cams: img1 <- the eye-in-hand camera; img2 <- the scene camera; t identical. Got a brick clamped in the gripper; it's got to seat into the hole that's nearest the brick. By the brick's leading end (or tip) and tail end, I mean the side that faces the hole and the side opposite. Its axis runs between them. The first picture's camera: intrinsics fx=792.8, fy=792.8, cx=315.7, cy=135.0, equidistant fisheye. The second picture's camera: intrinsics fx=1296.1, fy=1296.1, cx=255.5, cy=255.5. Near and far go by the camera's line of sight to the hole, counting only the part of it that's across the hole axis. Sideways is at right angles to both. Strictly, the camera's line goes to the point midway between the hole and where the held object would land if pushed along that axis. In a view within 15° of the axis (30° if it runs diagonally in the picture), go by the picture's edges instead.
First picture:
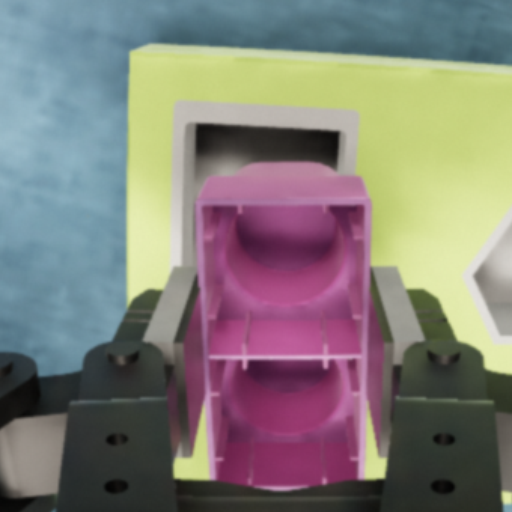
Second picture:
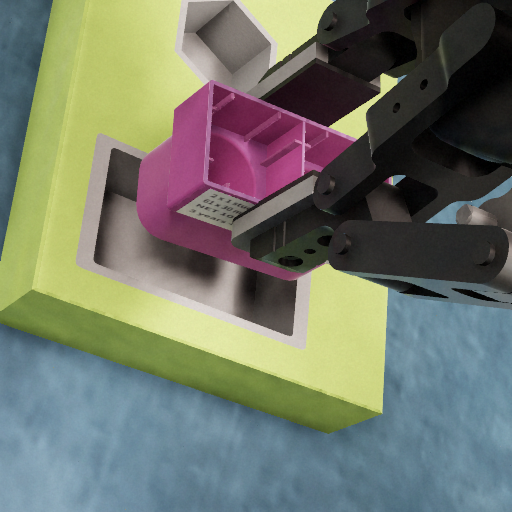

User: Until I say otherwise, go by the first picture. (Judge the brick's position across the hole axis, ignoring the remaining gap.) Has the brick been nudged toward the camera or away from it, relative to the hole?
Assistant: Away from it

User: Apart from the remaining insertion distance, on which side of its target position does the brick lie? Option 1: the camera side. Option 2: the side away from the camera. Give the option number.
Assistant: 2

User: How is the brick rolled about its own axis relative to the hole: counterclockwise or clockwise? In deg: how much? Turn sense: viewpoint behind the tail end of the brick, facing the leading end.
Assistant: counterclockwise, 4°

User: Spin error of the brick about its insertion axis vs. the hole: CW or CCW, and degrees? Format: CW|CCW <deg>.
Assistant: CCW 4
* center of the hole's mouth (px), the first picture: (258, 266)
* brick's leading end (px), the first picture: (286, 286)
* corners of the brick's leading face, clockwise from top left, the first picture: (223, 161), (348, 161), (345, 397), (231, 397)
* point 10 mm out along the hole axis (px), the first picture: (256, 281)
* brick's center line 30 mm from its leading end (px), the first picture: (285, 340)
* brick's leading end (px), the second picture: (225, 217)
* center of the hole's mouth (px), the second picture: (204, 244)
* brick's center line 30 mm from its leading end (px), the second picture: (286, 178)
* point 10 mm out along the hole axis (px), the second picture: (223, 232)
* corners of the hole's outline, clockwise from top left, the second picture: (111, 146), (301, 227), (292, 337), (92, 262)
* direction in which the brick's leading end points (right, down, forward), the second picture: [-0.57, 0.33, 0.75]
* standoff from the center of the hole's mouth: 7.0 mm
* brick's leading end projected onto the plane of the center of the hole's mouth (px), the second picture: (212, 225)
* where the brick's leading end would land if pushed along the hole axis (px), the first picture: (287, 275)

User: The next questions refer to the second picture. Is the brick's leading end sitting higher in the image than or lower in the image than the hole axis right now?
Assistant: higher

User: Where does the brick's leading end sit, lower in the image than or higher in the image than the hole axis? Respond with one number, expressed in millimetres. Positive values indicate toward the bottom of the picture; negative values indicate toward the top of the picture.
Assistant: -3.3
